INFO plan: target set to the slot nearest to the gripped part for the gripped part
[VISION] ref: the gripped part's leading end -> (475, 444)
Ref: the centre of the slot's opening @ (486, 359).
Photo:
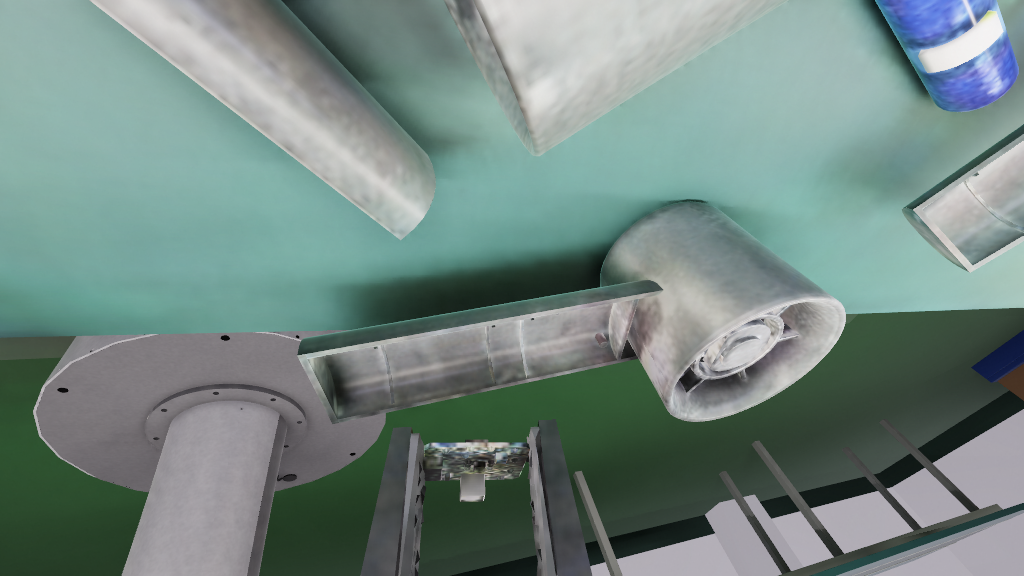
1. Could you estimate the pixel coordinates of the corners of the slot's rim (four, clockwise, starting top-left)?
(306, 358), (636, 299), (617, 360), (337, 419)
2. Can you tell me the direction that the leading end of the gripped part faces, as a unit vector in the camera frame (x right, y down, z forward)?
[-0.07, -0.71, 0.70]
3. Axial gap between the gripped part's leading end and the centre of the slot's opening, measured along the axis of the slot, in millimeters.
19 mm
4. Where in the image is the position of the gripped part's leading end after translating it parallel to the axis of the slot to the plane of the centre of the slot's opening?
(463, 387)
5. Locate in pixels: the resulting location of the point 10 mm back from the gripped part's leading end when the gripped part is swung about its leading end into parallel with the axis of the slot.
(483, 481)
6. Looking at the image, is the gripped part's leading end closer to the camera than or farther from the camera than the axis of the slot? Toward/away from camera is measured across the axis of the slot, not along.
Farther
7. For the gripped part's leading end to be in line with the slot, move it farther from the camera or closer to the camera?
Closer
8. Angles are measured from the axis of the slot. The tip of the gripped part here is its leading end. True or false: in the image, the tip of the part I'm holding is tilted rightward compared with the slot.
True
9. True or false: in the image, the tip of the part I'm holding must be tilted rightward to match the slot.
False
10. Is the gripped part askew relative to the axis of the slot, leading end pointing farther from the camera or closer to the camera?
Closer
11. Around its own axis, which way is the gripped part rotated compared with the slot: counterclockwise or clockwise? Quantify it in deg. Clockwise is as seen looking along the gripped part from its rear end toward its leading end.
7 degrees clockwise
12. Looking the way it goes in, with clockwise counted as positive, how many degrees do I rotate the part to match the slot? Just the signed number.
-7
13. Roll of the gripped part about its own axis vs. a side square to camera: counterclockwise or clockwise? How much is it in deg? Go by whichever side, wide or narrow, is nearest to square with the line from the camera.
5 degrees clockwise
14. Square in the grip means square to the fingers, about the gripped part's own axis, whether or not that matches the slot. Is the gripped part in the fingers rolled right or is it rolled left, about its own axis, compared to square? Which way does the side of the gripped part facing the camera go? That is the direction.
Right
